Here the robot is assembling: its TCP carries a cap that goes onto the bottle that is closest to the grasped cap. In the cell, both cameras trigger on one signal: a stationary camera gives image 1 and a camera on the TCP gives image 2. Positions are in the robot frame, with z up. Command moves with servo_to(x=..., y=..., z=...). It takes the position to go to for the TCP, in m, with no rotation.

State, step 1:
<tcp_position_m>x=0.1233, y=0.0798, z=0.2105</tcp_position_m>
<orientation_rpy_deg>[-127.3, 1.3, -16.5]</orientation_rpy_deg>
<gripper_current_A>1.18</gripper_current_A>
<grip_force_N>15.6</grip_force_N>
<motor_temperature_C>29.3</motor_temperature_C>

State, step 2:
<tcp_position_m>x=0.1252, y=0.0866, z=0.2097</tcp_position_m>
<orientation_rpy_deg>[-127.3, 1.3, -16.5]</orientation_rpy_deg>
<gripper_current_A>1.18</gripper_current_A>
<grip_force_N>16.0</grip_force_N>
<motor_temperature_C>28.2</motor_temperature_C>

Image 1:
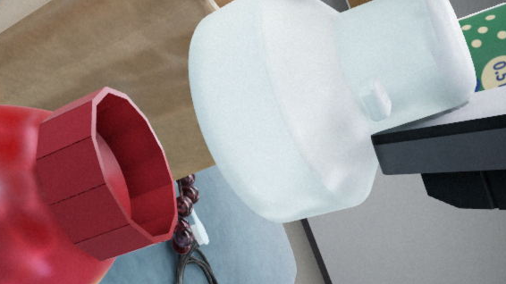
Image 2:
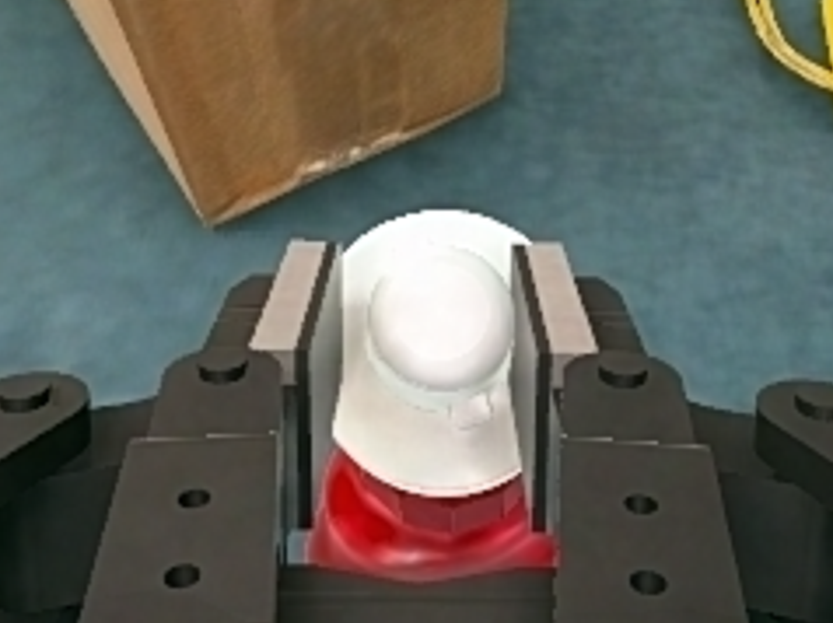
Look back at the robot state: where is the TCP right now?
x=0.1252, y=0.0866, z=0.2097
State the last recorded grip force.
16.0 N
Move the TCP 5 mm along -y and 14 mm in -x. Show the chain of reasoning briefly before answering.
Now at x=0.1252, y=0.0866, z=0.2097
Move by x=-0.0140, y=-0.0050, z=0.0000
x: 0.1252 - 0.0140 = 0.1112
y: 0.0866 - 0.0050 = 0.0816
z: 0.2097 + 0.0000 = 0.2097
Answer: servo_to(x=0.1112, y=0.0816, z=0.2097)
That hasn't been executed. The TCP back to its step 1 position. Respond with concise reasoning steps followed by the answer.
Now at x=0.1252, y=0.0866, z=0.2097
Move by x=-0.0019, y=-0.0068, z=0.0008
x: 0.1252 - 0.0019 = 0.1233
y: 0.0866 - 0.0068 = 0.0798
z: 0.2097 + 0.0008 = 0.2105
Answer: servo_to(x=0.1233, y=0.0798, z=0.2105)
